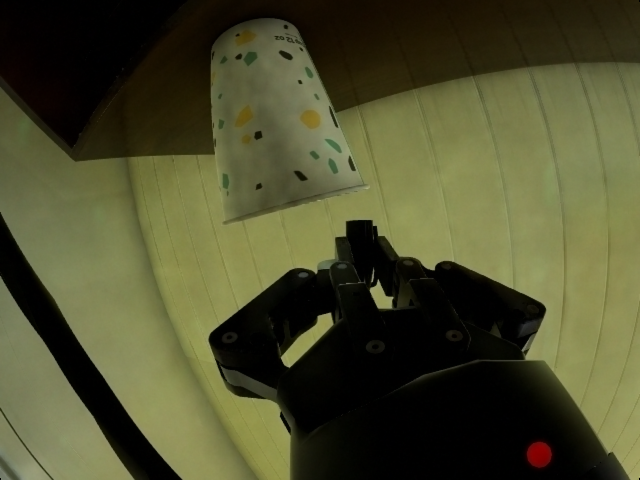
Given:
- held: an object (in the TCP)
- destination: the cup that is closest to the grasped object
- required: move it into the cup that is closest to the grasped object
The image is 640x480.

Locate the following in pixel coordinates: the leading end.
(359, 220)

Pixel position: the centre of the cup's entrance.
(294, 206)

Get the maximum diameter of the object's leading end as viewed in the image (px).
27 px

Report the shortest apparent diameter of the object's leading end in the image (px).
1 px

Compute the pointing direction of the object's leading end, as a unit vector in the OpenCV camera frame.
[-0.04, -0.99, -0.10]

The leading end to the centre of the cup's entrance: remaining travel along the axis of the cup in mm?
18.0 mm

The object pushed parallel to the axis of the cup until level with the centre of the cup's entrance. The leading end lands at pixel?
(352, 192)

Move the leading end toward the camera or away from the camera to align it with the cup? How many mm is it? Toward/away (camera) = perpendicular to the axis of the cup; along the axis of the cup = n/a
Can't tell exactly from this view: probably between 18.0 mm toward and 4.0 mm away. A closer look or another angle would help.

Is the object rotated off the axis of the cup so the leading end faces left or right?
right
